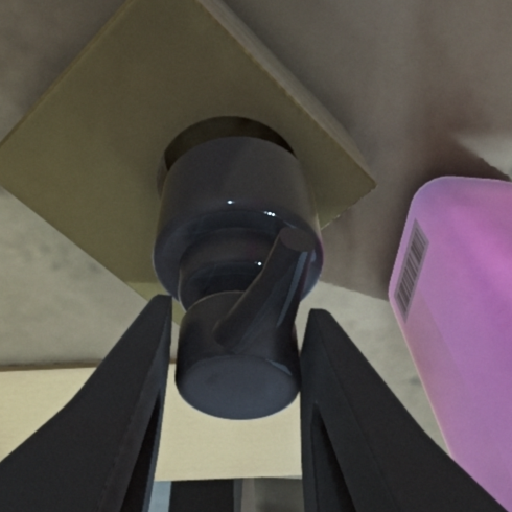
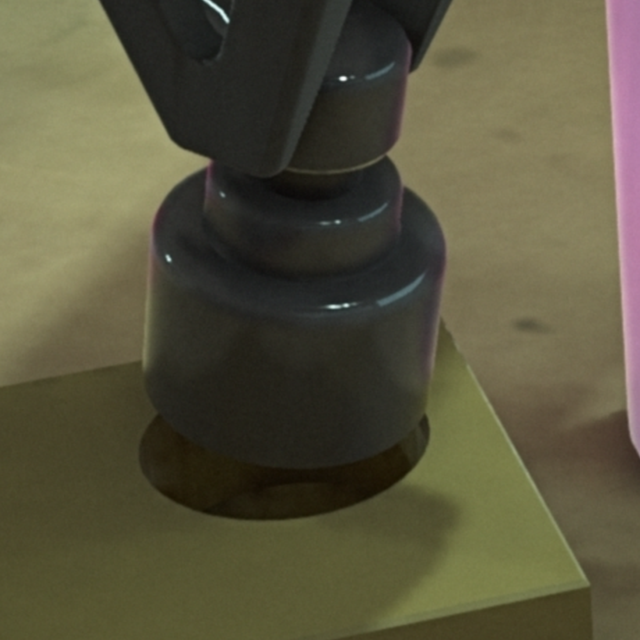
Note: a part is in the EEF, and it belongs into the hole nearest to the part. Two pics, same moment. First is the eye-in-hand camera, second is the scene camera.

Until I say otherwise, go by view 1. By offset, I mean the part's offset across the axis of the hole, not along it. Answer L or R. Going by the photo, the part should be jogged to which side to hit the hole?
L
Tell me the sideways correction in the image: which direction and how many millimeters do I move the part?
Left, 2.0 mm
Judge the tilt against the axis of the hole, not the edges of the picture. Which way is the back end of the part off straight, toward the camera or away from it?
Away from the camera, by 11°.
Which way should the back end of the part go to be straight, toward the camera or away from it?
Toward the camera, by 11°.
